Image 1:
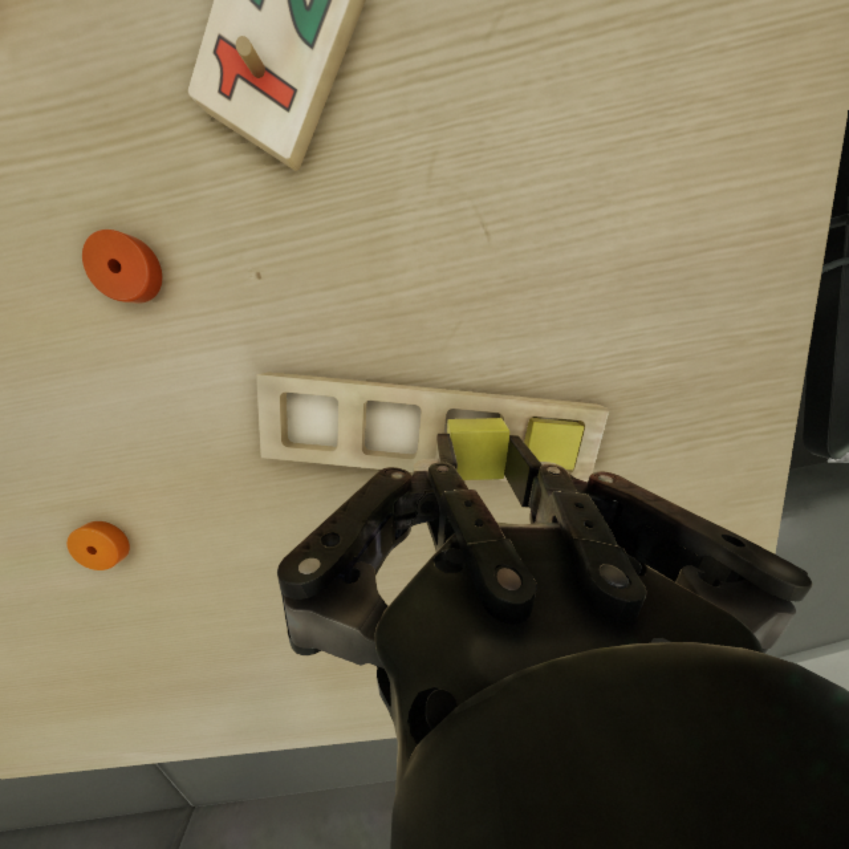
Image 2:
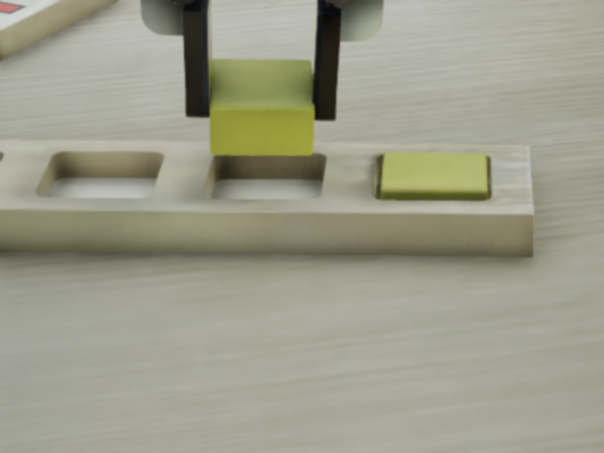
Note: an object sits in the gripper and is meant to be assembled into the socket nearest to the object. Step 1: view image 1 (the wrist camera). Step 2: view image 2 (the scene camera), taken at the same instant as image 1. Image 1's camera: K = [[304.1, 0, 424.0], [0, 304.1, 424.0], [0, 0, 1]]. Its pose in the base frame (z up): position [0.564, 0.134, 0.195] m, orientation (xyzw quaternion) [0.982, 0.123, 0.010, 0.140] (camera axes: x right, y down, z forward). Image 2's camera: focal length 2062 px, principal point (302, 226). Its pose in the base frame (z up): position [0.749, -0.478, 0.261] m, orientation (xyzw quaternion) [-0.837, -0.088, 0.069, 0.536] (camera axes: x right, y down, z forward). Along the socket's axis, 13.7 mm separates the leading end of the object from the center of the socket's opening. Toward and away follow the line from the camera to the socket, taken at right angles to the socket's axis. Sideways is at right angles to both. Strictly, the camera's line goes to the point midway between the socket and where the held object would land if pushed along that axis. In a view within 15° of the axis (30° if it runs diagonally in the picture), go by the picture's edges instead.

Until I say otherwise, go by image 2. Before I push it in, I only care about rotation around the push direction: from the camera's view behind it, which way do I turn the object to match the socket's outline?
Clockwise
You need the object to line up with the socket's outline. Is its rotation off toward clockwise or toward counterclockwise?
It's off toward counterclockwise.
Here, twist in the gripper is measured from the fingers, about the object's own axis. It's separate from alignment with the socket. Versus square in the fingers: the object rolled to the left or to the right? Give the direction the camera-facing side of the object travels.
right
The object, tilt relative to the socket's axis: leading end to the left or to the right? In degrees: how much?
left, 2.5 degrees
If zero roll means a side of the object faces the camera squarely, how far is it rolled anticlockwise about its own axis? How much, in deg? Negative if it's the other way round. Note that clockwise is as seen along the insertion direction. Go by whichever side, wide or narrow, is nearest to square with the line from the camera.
1.2
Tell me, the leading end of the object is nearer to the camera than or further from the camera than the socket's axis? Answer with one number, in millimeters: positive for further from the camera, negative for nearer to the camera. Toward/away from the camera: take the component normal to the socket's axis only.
2.5
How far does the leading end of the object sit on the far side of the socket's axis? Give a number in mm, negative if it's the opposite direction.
2.5
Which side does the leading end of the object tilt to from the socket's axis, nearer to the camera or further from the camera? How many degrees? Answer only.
further, 8.9 degrees
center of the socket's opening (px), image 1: (471, 438)
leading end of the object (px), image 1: (473, 442)
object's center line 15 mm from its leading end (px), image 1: (478, 455)
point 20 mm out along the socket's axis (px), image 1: (476, 450)
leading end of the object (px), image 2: (261, 130)
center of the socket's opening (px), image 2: (265, 175)
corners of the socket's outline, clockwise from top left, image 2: (214, 151), (327, 152), (320, 199), (200, 198)
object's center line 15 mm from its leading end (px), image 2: (261, 87)
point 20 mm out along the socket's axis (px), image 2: (263, 113)
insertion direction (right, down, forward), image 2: [0.02, 0.91, 0.42]
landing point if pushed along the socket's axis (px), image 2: (262, 172)
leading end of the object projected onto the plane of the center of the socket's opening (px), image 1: (470, 434)
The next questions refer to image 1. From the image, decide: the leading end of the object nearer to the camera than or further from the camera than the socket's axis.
nearer
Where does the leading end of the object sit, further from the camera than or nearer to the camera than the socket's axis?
nearer
